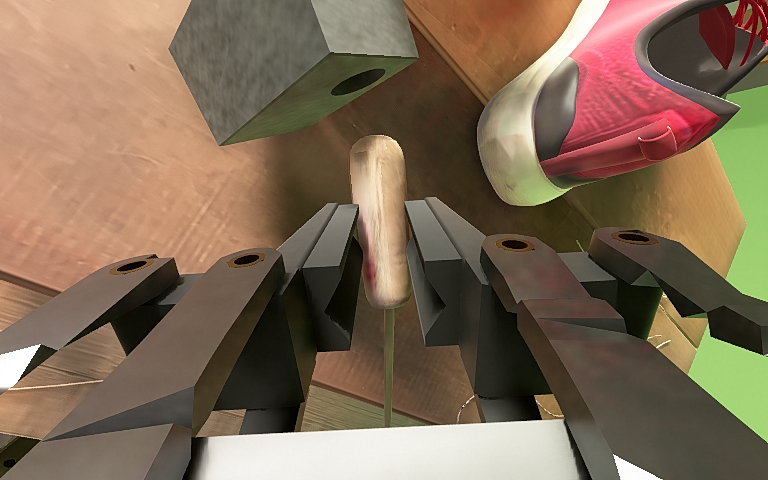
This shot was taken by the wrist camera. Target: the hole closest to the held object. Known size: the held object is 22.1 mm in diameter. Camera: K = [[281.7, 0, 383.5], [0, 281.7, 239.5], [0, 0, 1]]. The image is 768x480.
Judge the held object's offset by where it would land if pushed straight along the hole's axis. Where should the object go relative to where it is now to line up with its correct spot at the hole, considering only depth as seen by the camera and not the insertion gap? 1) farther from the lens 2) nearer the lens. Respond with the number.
1

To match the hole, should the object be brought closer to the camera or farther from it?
Farther

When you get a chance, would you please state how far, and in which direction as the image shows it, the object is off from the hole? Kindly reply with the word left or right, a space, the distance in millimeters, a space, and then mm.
left 1 mm

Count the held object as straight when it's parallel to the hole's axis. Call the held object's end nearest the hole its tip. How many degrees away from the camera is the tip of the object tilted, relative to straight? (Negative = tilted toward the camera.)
5°

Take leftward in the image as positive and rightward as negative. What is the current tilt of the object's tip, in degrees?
-15°

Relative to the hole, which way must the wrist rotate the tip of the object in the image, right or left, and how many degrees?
Left, 15 degrees
